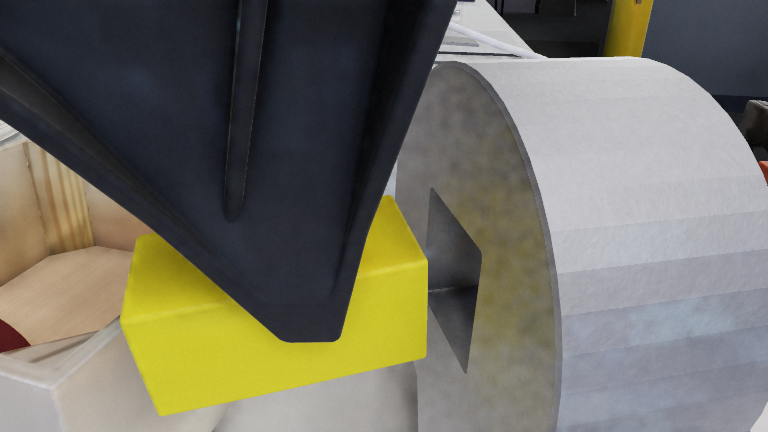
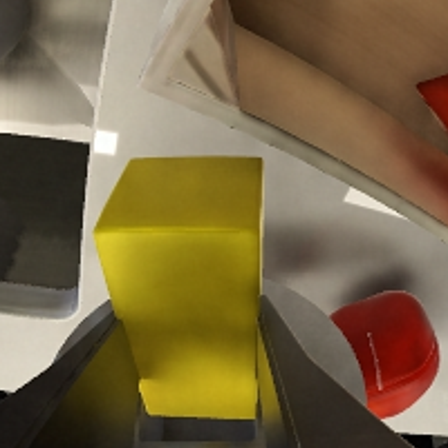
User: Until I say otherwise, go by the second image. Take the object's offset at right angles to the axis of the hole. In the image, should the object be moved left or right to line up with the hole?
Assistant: Left
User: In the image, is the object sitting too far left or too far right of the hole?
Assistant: Right
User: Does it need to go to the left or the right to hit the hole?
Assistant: left
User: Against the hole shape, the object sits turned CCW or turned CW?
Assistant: CW
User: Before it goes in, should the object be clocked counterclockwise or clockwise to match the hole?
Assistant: counterclockwise
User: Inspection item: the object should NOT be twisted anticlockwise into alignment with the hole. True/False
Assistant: False
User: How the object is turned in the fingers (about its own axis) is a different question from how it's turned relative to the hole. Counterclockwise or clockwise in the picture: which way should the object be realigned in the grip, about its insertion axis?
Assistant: counterclockwise
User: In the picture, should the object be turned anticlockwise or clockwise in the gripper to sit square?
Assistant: anticlockwise
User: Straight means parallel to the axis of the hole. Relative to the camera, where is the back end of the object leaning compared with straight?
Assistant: Away from the camera
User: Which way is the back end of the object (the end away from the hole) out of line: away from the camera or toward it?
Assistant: Away from the camera
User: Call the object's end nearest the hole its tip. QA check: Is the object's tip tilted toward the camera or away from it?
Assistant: The tip is tilted 5° toward the camera.
